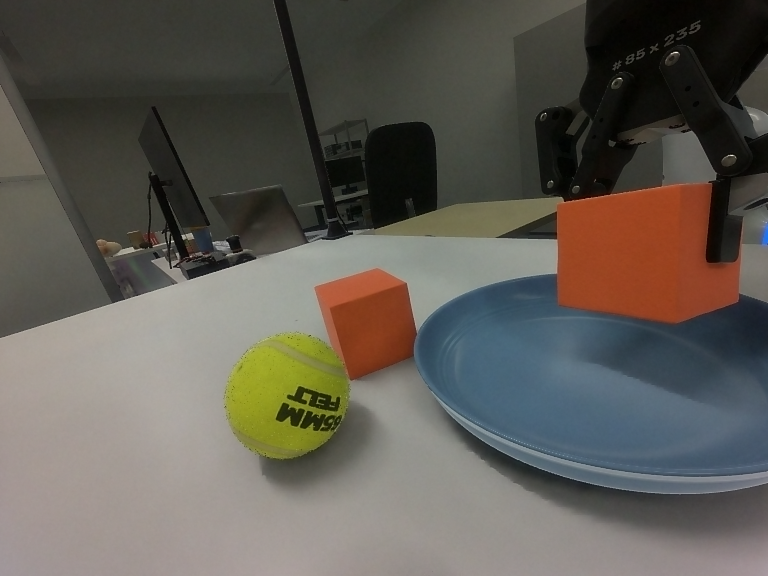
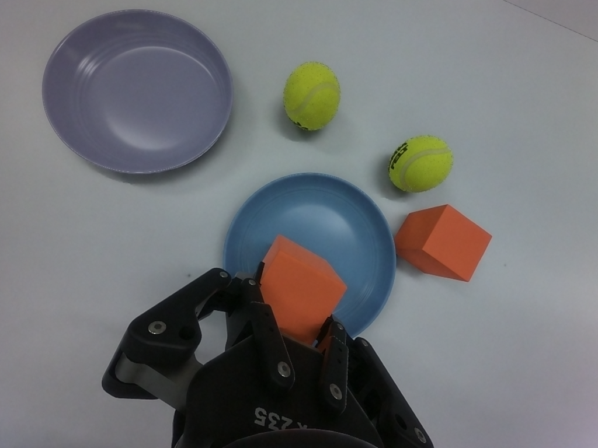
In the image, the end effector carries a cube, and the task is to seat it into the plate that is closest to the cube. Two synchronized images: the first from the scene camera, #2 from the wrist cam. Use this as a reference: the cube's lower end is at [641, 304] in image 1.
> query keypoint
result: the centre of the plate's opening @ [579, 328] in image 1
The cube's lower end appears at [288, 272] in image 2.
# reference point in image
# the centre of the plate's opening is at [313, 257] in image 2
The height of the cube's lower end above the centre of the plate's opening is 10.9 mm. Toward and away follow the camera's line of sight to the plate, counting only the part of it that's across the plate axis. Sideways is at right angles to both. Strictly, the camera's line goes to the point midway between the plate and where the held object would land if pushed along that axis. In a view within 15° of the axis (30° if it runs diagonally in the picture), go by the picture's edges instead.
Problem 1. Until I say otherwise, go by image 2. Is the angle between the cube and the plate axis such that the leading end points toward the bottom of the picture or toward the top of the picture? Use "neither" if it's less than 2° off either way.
up
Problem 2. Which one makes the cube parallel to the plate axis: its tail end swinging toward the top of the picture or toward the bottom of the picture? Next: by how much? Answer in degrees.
up, 12°
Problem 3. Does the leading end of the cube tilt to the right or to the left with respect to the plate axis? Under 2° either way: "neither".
neither
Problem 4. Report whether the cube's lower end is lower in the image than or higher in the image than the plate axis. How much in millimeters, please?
lower, 14.4 mm
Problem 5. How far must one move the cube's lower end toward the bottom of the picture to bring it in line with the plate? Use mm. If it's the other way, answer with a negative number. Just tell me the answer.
-14.4
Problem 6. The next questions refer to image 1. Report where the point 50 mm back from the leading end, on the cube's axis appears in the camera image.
[642, 215]
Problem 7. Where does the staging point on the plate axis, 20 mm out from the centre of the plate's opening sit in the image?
[579, 297]
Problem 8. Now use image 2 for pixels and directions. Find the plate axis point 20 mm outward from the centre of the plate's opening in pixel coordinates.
[317, 259]
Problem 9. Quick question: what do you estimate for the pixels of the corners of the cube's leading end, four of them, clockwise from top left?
[278, 233], [326, 260], [297, 309], [248, 284]
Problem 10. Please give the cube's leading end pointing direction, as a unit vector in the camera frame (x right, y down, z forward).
[-0.12, -0.12, 0.99]
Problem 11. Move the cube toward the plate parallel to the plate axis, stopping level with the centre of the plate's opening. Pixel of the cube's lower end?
[287, 270]
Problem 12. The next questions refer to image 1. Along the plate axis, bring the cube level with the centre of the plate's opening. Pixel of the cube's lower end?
[640, 321]
